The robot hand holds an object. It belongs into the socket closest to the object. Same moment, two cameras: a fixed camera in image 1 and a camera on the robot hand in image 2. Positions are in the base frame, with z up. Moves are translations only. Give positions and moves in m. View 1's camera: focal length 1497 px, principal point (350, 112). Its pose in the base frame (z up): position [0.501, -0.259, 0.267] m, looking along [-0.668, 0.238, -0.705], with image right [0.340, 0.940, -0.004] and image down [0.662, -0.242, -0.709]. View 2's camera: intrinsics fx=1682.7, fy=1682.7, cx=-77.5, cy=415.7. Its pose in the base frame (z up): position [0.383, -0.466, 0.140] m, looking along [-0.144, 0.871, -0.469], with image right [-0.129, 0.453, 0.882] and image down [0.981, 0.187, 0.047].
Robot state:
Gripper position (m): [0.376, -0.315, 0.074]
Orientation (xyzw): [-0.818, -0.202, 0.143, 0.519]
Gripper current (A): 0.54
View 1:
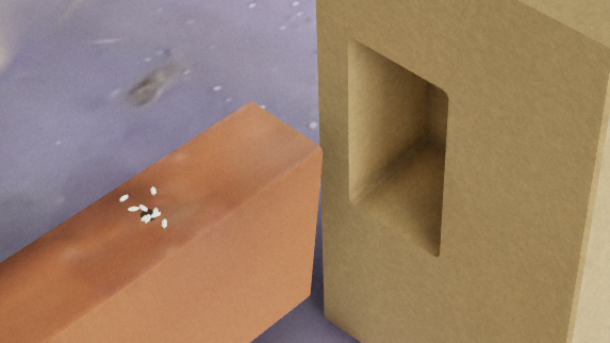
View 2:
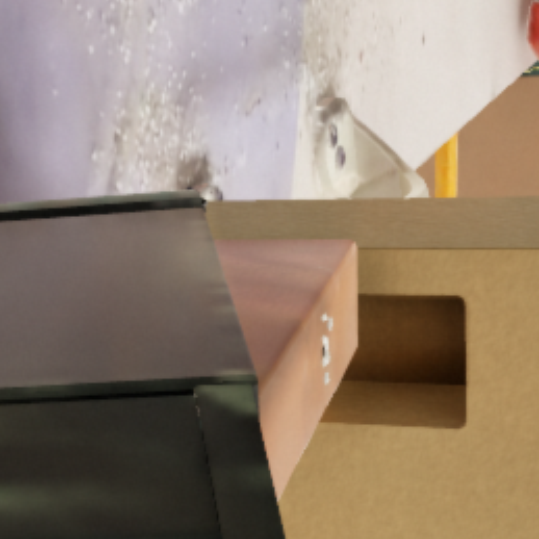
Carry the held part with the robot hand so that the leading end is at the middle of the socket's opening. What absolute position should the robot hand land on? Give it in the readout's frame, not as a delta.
[0.382, -0.294, 0.086]
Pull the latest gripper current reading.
0.54 A
